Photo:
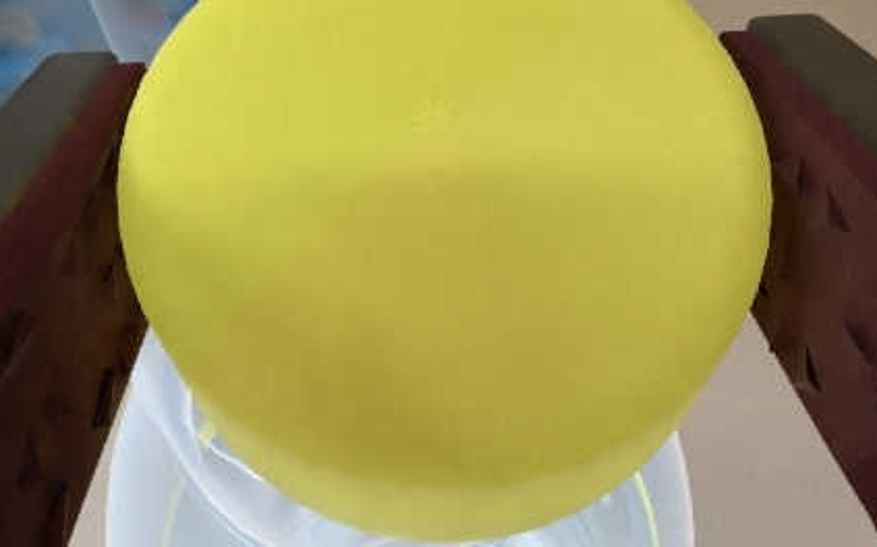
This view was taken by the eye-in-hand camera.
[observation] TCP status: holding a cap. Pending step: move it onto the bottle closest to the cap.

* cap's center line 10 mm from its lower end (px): (437, 179)
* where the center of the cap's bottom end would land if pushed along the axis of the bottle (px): (437, 261)
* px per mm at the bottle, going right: 12.9
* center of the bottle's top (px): (356, 259)
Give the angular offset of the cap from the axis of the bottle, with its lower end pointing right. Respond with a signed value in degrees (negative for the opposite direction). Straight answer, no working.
-1
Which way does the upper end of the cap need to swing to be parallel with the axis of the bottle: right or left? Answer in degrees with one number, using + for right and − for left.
-1
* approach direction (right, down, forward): [0.07, 0.66, 0.75]
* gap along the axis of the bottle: 3 mm
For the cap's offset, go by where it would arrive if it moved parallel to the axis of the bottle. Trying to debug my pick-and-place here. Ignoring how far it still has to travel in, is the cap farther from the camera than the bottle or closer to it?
Closer
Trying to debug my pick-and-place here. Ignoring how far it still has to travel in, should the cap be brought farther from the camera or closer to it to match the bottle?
Farther
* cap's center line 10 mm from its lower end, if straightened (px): (433, 167)
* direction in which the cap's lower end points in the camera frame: [0.05, 0.59, 0.81]
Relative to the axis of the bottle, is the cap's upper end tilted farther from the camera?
no
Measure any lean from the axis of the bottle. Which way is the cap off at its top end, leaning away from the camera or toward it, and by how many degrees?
Toward the camera, 5°
